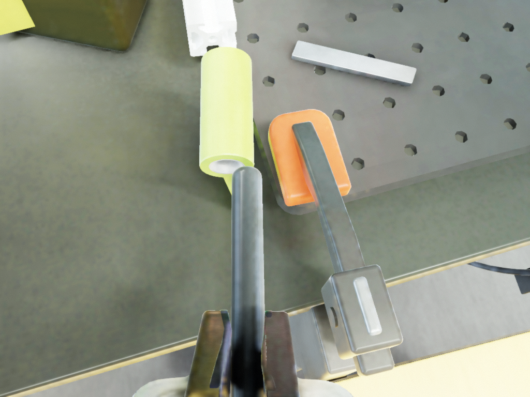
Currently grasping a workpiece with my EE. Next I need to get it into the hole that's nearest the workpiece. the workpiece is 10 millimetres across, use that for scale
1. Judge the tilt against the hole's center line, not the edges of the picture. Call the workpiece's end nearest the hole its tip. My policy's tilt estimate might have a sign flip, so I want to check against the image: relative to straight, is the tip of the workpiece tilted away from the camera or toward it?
The tip is tilted away from the camera.

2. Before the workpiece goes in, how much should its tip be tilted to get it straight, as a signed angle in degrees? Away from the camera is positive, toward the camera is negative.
-2°

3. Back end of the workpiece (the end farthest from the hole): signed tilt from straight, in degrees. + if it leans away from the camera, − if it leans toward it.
-2°

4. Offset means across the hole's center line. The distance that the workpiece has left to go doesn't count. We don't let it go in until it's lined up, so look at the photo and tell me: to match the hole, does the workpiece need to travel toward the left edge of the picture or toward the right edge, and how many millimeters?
Toward the left edge, 6.7 mm

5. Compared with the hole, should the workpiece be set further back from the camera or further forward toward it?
Further back

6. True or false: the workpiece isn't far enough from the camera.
True
